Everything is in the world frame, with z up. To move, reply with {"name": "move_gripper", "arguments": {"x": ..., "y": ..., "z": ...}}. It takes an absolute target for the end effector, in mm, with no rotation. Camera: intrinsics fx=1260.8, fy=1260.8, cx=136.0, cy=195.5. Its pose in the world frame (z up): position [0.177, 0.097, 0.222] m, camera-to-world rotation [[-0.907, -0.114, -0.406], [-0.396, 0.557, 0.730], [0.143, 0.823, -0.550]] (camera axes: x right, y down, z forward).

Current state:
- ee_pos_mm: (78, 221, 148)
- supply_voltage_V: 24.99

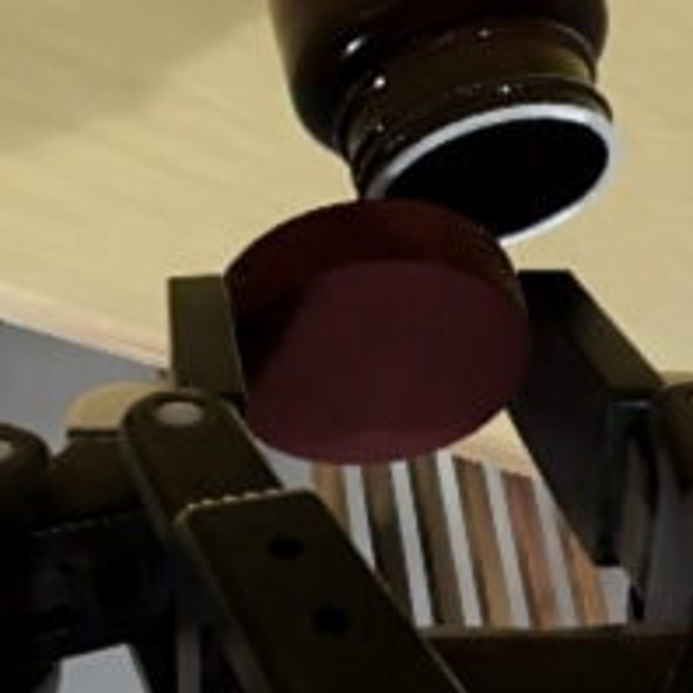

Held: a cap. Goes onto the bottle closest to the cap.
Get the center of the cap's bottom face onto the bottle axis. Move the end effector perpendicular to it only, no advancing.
{"name": "move_gripper", "arguments": {"x": 62, "y": 207, "z": 148}}
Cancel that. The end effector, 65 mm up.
{"name": "move_gripper", "arguments": {"x": 78, "y": 221, "z": 213}}
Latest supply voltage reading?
24.99 V
